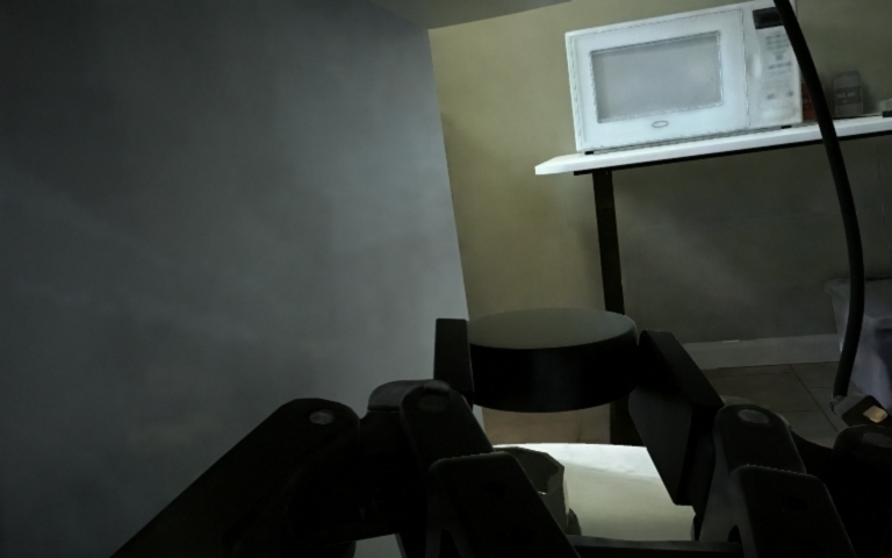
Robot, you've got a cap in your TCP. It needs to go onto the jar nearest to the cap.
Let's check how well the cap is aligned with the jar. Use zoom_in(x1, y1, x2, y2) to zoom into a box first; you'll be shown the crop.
zoom_in(260, 38, 780, 558)
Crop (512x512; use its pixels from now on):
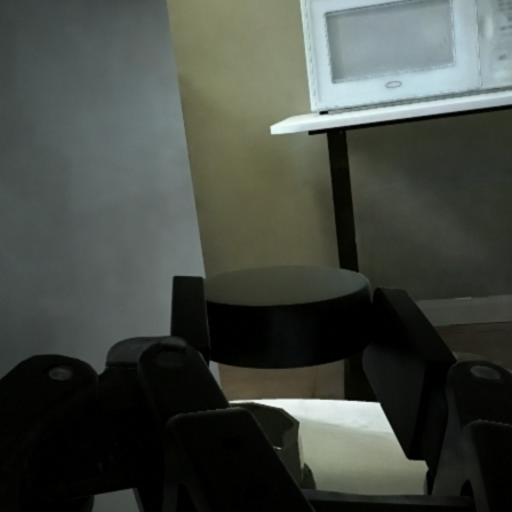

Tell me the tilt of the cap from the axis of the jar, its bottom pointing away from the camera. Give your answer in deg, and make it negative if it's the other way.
-1

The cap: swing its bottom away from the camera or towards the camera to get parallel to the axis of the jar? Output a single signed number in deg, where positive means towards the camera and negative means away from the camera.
-1

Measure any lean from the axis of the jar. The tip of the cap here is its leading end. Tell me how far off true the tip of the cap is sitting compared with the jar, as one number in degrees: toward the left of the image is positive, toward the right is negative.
3°

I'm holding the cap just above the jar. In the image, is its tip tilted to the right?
No
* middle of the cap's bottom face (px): (280, 339)
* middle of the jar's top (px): (224, 433)
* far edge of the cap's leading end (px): (273, 316)
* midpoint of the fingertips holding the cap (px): (281, 318)
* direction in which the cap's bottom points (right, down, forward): [0.08, 0.98, 0.15]
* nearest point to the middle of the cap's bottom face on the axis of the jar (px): (212, 346)
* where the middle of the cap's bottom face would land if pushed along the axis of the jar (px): (290, 427)
